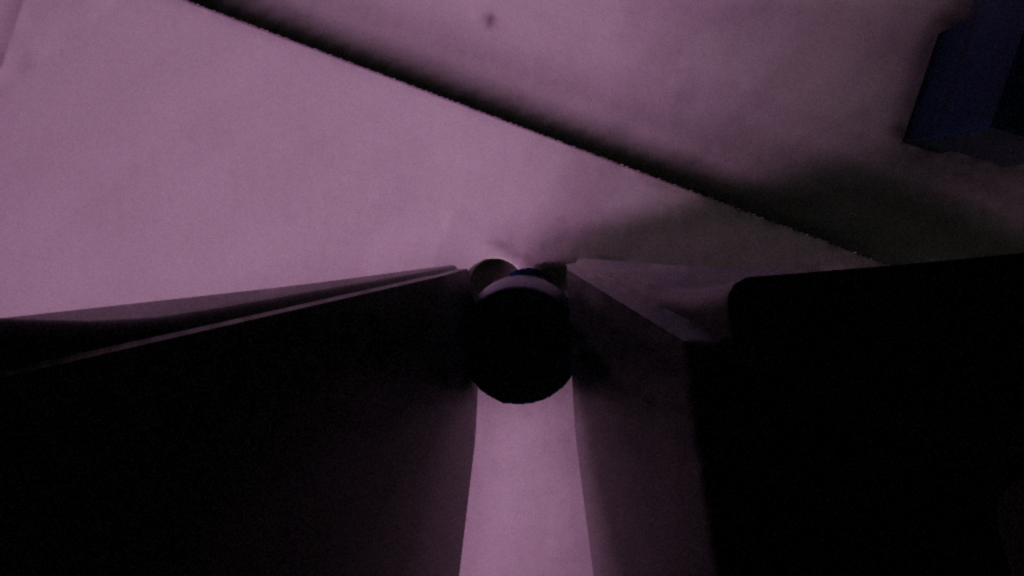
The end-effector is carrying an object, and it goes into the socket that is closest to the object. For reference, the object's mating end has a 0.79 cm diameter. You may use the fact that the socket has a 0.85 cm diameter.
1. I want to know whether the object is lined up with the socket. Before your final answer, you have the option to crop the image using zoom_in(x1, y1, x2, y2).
zoom_in(420, 160, 630, 370)
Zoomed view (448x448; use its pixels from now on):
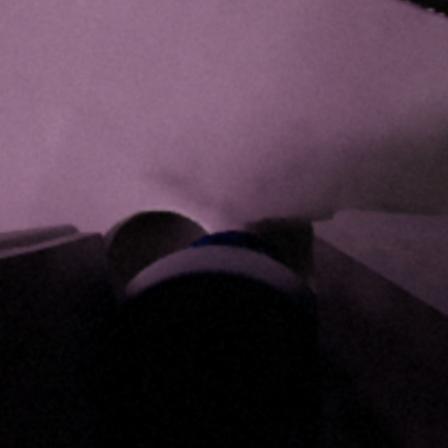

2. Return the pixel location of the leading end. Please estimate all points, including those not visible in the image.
(231, 290)

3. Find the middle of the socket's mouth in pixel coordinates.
(158, 277)

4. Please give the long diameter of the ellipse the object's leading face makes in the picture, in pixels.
127 px

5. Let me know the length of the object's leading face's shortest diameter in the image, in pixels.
122 px

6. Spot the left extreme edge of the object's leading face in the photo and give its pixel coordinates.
(167, 290)

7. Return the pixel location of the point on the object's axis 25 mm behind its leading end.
(213, 384)

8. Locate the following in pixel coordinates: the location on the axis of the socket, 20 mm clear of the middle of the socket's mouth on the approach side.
(145, 299)

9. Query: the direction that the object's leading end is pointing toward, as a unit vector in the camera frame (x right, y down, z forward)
[0.05, -0.17, 0.98]

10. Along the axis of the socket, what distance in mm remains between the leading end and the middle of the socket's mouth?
Can't tell exactly from nearly end-on: about 0 to 11 mm. A look from the side would help.

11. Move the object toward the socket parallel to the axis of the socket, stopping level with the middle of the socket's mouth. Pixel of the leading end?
(230, 287)

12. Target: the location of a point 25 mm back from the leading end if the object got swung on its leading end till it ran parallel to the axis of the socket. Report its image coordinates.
(234, 325)

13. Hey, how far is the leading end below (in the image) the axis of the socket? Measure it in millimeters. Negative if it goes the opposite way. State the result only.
0.7

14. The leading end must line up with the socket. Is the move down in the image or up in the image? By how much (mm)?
up, 0.7 mm

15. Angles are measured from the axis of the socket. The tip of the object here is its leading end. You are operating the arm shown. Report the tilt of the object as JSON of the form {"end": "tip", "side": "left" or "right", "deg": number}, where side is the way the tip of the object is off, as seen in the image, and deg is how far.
{"end": "tip", "side": "right", "deg": 2.3}

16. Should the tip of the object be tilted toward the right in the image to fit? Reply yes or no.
no

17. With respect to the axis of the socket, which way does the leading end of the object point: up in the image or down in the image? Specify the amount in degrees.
up, 6.7°
